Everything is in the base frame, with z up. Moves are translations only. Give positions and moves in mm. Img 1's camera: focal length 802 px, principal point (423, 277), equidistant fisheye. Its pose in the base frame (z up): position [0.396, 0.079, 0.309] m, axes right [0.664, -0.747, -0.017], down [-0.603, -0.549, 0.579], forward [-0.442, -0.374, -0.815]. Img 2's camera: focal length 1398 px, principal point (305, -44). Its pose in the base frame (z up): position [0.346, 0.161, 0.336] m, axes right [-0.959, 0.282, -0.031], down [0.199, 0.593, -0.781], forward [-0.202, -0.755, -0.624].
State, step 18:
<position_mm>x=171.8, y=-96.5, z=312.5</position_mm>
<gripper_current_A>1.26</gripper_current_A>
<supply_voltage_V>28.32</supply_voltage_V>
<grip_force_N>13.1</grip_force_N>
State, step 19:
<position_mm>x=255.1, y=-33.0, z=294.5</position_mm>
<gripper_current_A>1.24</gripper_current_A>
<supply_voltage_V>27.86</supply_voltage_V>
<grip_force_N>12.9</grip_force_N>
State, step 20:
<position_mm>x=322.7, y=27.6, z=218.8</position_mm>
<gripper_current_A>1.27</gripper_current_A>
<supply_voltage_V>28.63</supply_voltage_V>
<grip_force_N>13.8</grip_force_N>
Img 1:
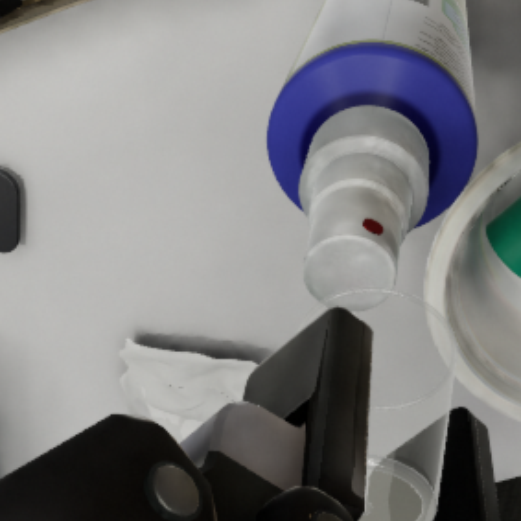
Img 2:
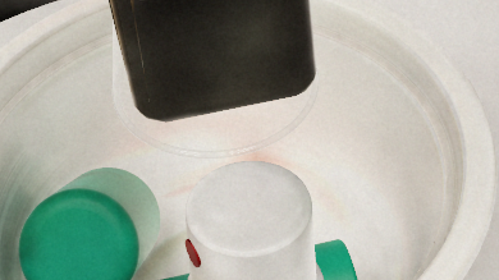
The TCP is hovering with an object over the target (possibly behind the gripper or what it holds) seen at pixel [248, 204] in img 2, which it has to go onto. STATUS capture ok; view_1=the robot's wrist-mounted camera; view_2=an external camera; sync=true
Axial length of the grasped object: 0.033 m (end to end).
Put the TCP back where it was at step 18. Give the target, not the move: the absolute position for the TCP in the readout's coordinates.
x=171.8, y=-96.5, z=312.5

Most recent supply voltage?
28.63 V

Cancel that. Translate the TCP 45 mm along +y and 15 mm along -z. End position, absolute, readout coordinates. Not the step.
x=322.7, y=72.6, z=203.8

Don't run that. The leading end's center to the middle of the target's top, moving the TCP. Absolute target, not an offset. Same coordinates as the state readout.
x=320.9, y=34.0, z=201.3
